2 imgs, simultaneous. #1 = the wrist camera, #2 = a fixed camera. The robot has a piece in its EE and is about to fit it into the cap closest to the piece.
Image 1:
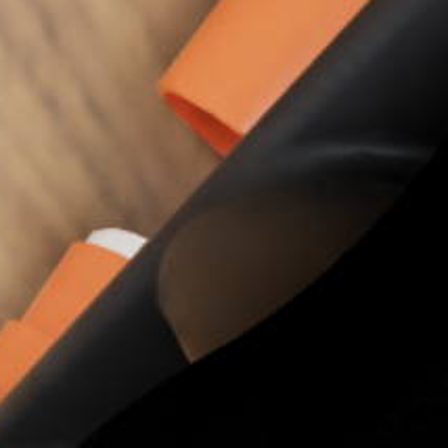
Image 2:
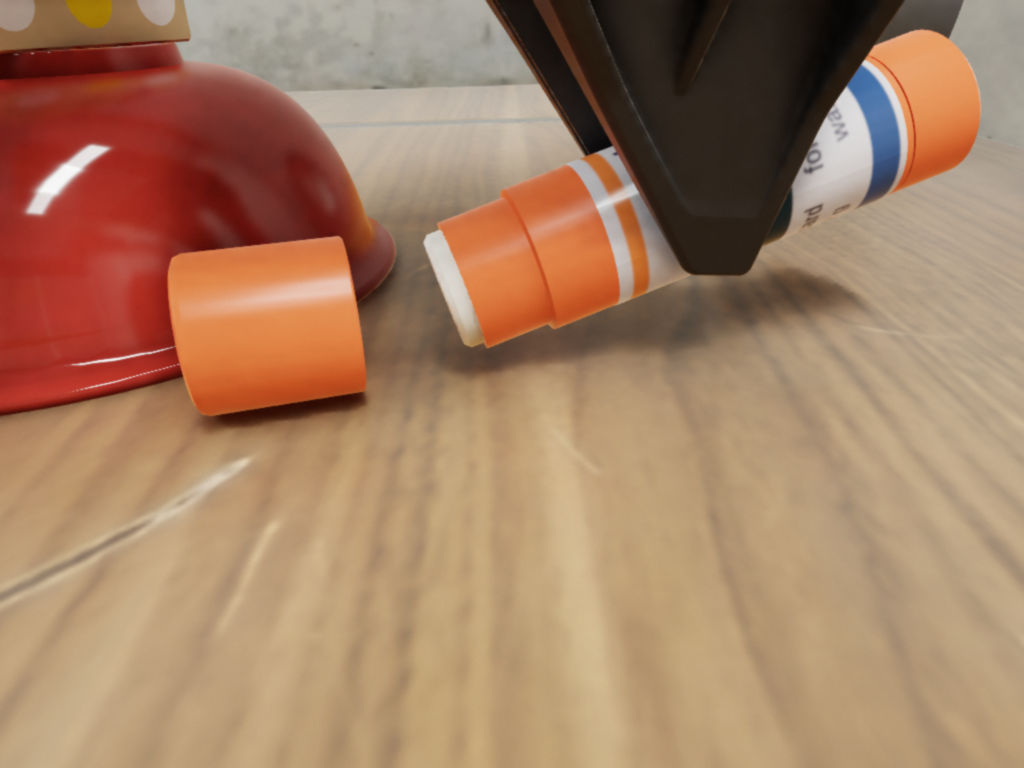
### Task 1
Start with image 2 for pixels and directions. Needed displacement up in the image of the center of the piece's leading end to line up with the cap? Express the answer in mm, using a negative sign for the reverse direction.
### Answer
-1.4
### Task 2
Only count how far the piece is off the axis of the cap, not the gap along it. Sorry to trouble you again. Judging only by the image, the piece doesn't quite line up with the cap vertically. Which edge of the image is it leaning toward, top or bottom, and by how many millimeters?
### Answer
Top, 1.4 mm
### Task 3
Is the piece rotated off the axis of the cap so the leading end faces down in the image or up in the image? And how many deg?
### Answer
down, 14°
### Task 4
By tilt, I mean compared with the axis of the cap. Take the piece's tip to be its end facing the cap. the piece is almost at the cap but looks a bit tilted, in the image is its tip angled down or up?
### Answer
its tip is angled down.
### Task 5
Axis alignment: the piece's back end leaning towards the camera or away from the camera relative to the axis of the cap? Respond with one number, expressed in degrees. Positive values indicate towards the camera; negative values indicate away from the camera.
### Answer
10
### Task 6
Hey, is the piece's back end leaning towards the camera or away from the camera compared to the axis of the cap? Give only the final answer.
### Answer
towards
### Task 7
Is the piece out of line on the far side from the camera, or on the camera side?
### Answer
On the far side from the camera, 1.2 mm.
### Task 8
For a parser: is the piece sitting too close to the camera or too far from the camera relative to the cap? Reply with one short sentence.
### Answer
It is too far from the camera.
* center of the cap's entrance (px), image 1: (241,153)
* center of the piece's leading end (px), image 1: (163,273)
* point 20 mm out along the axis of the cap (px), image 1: (131,288)
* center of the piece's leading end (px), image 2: (443,293)
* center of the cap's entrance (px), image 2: (352,314)
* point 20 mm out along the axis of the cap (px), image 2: (468,299)
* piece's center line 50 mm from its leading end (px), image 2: (704,191)
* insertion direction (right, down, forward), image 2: [-0.95, 0.16, -0.26]
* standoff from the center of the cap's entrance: 16.1 mm
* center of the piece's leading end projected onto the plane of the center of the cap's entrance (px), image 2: (350,306)
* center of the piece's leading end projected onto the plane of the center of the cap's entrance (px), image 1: (253,163)
